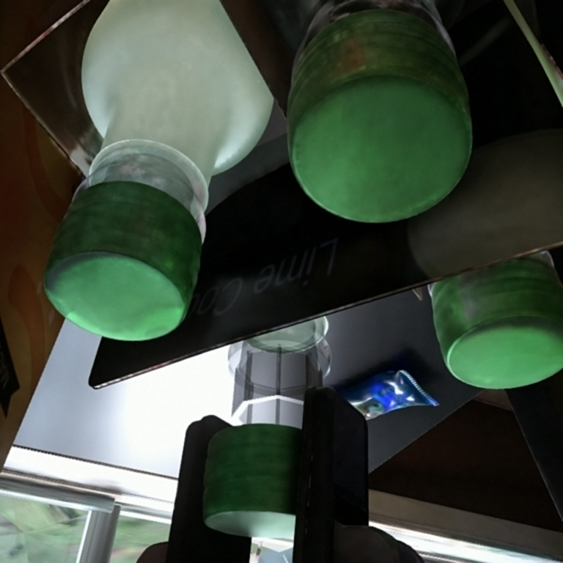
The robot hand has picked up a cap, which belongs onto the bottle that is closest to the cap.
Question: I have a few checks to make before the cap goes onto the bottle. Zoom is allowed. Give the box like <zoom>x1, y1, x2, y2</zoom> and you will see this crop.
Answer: <zoom>160, 330, 370, 540</zoom>
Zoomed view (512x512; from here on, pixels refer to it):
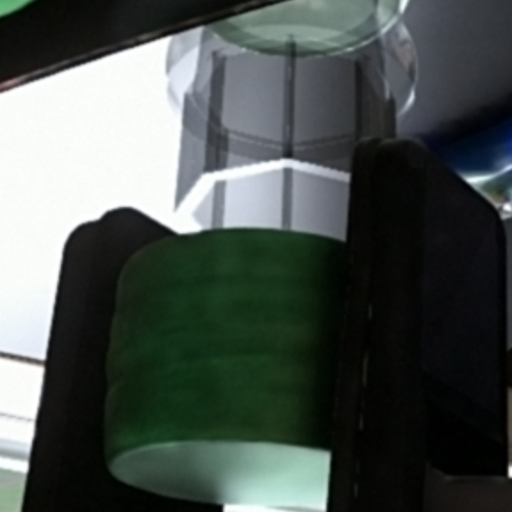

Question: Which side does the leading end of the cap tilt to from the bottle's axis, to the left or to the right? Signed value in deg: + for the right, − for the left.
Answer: 0

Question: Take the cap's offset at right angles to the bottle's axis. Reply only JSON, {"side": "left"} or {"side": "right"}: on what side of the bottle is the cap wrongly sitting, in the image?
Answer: {"side": "left"}

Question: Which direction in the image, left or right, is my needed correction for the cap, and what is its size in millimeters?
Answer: Right, 2.1 mm

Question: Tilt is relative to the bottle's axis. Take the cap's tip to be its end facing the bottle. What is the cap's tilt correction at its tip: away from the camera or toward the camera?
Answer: The tip needs 7° away from the camera.

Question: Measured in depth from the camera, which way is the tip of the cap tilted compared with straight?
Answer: Toward the camera
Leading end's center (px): (260, 275)
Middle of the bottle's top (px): (285, 218)
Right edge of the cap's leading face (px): (401, 281)
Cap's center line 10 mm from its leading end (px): (255, 386)
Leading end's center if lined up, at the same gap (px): (283, 273)
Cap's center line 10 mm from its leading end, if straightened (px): (255, 382)
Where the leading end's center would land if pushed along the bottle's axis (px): (263, 219)
